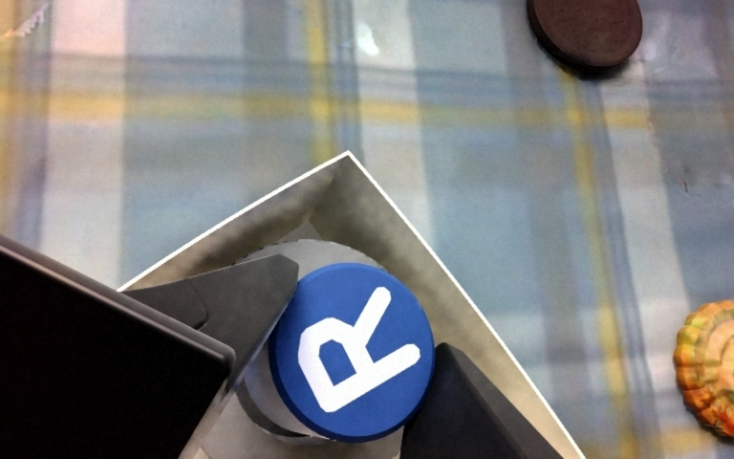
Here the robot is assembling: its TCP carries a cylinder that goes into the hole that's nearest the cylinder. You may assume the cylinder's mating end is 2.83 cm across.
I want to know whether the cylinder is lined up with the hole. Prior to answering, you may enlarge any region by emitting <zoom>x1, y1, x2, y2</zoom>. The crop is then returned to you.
<zoom>130, 179, 410, 459</zoom>
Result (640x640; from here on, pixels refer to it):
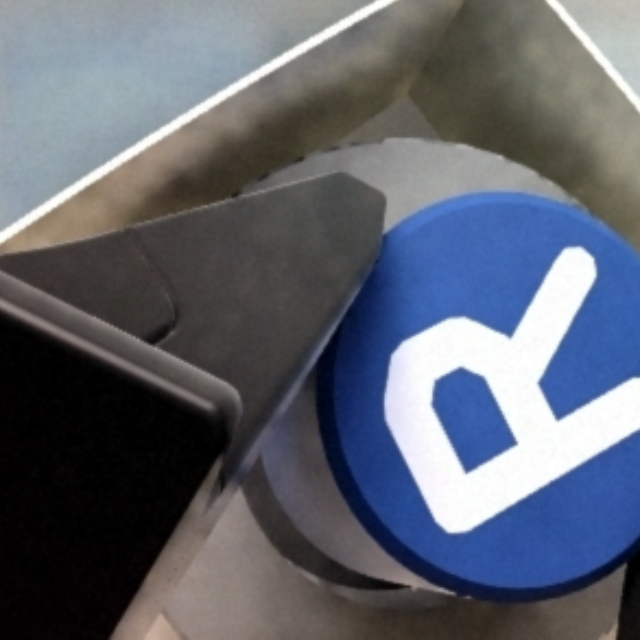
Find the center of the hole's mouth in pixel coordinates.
[412, 420]
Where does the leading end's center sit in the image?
[415, 414]
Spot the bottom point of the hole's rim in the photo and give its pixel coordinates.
[408, 610]
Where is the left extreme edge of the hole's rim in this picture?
[229, 419]
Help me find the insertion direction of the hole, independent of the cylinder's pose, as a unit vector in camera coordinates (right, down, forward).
[-0.25, 0.24, 0.94]
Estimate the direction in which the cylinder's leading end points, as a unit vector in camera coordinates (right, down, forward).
[-0.33, 0.26, 0.91]
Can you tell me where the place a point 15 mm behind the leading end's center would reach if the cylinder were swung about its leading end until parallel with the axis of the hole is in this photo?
[445, 409]
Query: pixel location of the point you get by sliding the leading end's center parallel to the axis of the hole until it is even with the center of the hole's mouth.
[410, 415]
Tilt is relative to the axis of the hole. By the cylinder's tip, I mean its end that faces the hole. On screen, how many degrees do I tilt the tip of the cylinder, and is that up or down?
1.7°, up
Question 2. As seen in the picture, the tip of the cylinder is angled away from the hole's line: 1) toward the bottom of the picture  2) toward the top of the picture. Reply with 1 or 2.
1
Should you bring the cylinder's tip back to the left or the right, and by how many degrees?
The right, 4.7°
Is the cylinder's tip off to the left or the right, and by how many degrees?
The left, 4.7°
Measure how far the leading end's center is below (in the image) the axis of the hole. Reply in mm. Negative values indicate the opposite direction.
0
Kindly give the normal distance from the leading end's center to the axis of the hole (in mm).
0 mm
